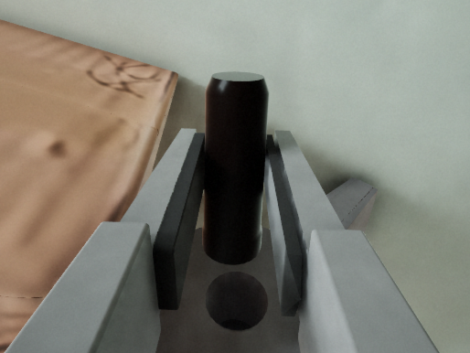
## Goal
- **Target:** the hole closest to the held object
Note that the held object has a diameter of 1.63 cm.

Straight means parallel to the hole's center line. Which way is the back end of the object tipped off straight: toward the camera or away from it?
The back end is tipped away from the camera.

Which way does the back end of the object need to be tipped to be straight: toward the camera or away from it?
The back end needs to be tipped toward the camera.

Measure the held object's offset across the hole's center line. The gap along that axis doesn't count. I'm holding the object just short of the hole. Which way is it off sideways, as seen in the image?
Left.
